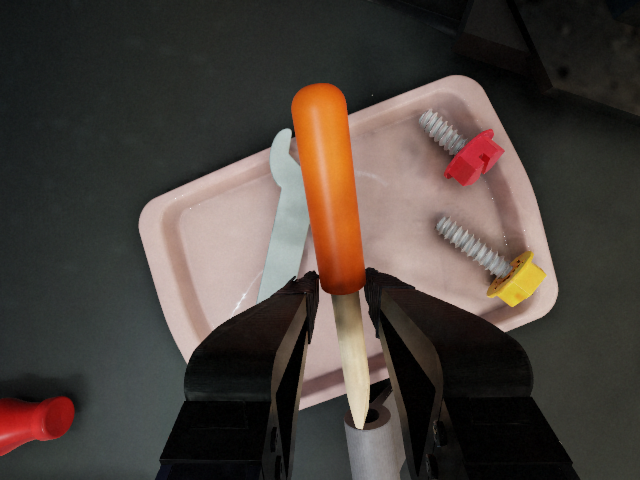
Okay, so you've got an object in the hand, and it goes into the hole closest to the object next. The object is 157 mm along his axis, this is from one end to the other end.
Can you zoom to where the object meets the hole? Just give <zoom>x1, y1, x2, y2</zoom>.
<zoom>290, 340, 430, 480</zoom>
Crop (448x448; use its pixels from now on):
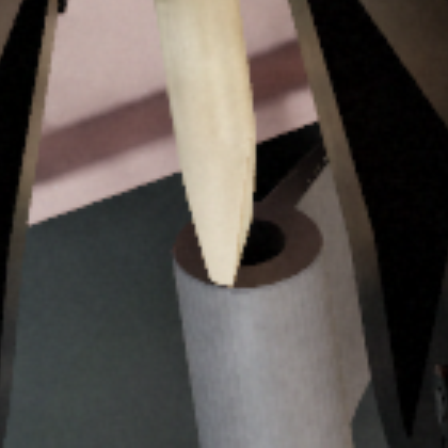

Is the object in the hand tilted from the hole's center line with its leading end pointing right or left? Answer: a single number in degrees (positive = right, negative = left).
0

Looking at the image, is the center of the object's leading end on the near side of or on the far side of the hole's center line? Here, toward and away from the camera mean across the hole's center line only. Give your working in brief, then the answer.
Leading end at (231, 251), hole at (246, 241)
Gap along the axis ≈ 3.7 mm
Pushed straight in, it lands at (235, 274)
Its miss has a component of 30.6 px to the near side
Scale that way ≈ 3.63 px/mm
Offset = 30.6 / 3.63 = 8.4 mm
So: near side

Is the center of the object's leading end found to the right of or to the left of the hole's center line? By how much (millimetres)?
2.7 mm left

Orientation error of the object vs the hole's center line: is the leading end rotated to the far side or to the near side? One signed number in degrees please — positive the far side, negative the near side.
18

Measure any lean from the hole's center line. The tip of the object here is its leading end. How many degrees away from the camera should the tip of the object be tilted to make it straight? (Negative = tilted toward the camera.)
-18°
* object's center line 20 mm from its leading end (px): (218, 154)
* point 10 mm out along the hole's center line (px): (238, 183)
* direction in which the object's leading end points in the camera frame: [0.15, 0.93, 0.34]
